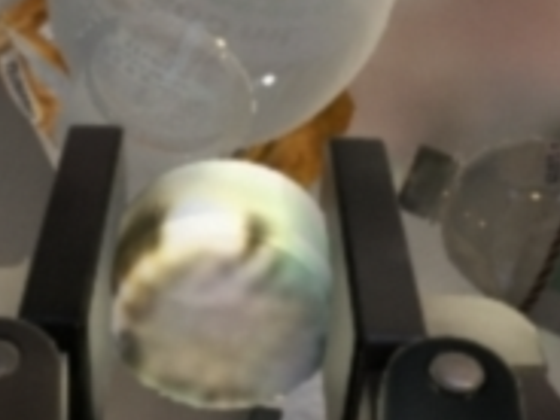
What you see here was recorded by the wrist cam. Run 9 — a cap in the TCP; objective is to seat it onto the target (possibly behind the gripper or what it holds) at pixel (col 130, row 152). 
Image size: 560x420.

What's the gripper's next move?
Tilt the cap's tail end 7° left and 23° away from the camera, pivoting on its leading end. Move the cap 16.9 mm left and 11.9 mm away from the camera. Then guide it straight on.
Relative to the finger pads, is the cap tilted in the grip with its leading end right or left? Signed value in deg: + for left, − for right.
0
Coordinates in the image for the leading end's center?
[223, 258]
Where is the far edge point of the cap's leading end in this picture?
[191, 341]
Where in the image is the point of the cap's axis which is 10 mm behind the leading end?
[222, 305]
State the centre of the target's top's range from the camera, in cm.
14.3 cm
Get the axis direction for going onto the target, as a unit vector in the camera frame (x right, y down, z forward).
[0.23, -0.66, 0.71]
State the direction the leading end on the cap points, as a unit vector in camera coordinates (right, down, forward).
[-0.03, -0.40, 0.91]
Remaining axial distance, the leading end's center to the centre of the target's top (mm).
19.9 mm
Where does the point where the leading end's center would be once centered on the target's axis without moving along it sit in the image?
[80, 256]
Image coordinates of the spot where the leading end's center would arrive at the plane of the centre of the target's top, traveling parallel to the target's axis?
[263, 147]
